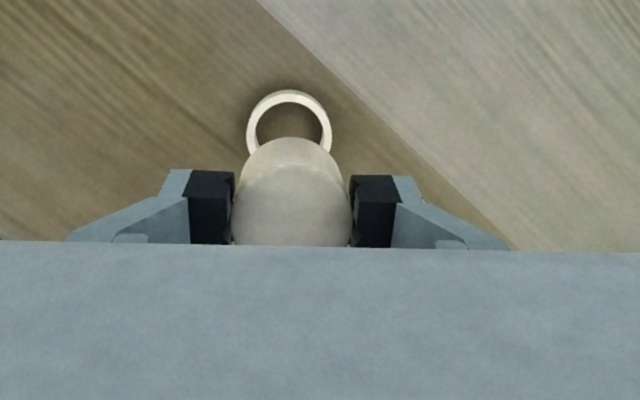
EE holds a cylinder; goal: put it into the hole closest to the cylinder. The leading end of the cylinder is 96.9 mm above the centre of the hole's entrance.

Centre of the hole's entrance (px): [289, 137]
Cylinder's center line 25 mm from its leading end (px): [291, 218]
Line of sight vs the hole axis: 13°
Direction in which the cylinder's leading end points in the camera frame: [-0.06, -0.33, 0.94]
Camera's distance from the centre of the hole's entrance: 24.5 cm
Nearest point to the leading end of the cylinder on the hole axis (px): [286, 211]
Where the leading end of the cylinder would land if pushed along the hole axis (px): [291, 121]

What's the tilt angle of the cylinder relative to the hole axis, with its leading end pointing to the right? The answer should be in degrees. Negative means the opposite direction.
-1

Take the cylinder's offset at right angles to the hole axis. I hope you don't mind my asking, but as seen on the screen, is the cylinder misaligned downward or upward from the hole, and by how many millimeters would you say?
Upward, 7.6 mm

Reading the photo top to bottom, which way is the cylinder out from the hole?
Toward the top
